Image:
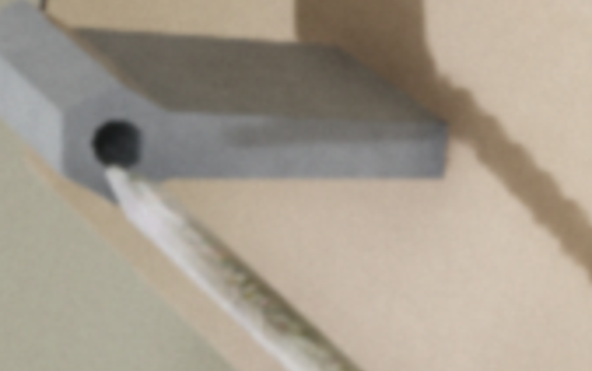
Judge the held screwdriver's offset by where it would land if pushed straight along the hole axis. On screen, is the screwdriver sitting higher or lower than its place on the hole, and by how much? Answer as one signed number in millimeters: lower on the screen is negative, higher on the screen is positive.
-1 mm

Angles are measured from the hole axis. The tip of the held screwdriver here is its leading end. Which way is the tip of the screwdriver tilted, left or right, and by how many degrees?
Left, 4.6 degrees

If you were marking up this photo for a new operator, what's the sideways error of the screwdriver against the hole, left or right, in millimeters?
Left, 3 mm

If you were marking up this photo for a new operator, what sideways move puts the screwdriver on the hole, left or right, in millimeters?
Right, 3 mm

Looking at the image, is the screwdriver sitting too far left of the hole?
Yes

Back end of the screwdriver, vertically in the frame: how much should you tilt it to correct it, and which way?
7.8°, up

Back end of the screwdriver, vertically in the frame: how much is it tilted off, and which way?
7.8°, down
